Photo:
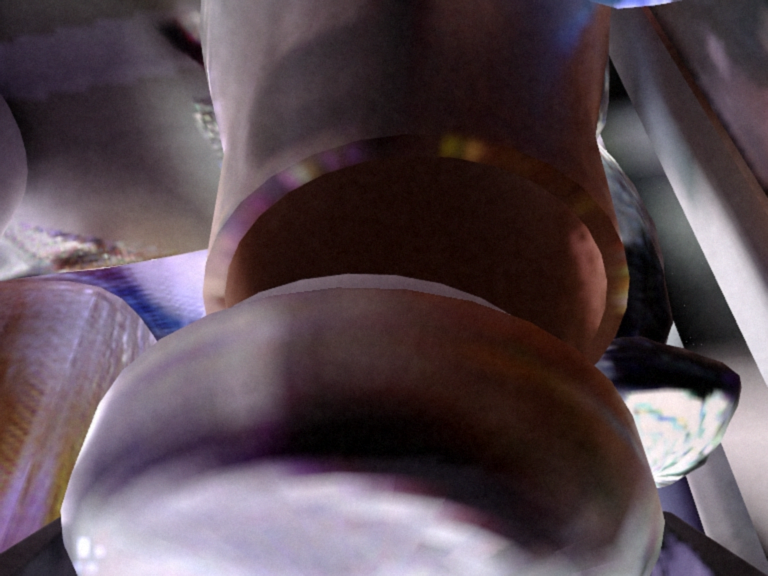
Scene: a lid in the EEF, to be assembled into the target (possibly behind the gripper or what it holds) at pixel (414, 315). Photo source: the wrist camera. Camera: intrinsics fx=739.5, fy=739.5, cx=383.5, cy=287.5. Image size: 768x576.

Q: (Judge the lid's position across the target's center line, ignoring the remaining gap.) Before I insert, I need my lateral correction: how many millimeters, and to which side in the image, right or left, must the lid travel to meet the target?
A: 8.6 mm, right
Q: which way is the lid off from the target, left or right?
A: left
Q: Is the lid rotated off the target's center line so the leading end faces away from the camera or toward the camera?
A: Away
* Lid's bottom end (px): (366, 429)
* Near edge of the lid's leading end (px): (360, 273)
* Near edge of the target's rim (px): (418, 154)
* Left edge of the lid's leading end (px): (167, 431)
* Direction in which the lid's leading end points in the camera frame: [0.00, -0.64, 0.77]
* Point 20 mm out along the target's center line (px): (418, 398)
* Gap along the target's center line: 26.4 mm
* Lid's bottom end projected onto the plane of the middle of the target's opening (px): (369, 315)
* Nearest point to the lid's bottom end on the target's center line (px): (419, 429)
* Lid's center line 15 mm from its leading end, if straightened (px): (365, 512)
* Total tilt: 4°
